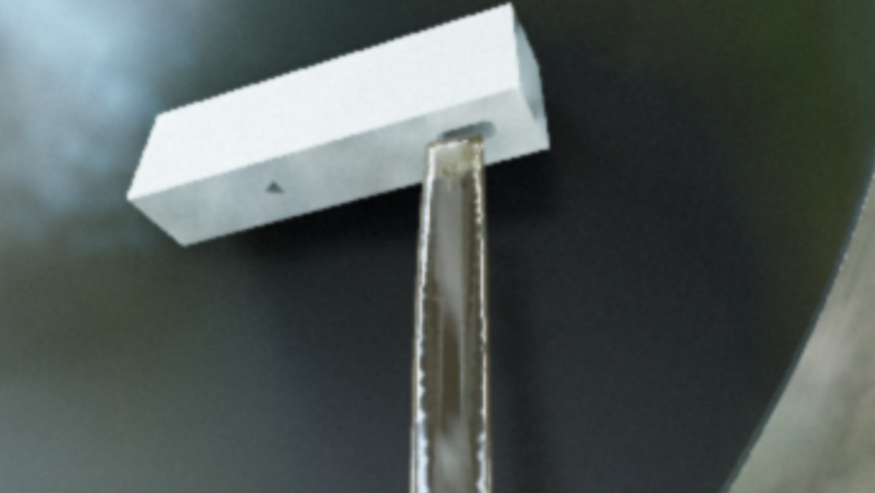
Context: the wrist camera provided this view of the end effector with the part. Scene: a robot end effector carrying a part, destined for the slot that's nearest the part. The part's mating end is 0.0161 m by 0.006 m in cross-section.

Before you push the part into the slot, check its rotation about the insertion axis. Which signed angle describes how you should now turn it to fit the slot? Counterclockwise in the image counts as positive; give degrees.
+8°
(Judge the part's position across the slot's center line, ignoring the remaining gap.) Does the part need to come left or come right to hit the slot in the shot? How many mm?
Right, 3.5 mm
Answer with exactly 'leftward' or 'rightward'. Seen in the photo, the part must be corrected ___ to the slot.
rightward
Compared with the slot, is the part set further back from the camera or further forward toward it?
Further forward
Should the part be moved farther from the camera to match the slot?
Yes
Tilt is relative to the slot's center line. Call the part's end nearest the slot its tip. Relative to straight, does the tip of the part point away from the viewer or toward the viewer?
away
